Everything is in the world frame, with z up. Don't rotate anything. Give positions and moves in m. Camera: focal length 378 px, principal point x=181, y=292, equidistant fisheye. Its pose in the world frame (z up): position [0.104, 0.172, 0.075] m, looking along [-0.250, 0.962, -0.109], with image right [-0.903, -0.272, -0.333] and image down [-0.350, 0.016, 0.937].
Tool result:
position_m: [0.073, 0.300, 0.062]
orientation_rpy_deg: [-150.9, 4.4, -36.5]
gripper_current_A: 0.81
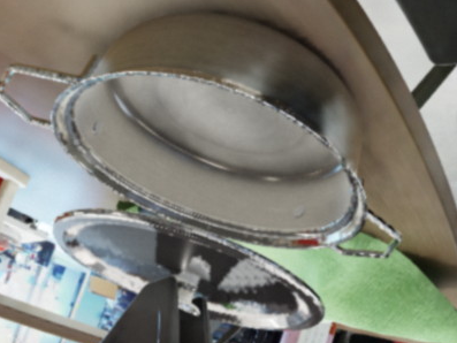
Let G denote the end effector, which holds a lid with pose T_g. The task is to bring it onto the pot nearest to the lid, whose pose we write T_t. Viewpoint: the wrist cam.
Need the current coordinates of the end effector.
[0.073, 0.300, 0.062]
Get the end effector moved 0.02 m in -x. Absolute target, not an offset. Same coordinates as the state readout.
[0.053, 0.300, 0.062]
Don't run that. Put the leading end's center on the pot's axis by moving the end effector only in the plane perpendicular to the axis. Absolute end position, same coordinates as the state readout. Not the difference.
[0.084, 0.278, 0.062]
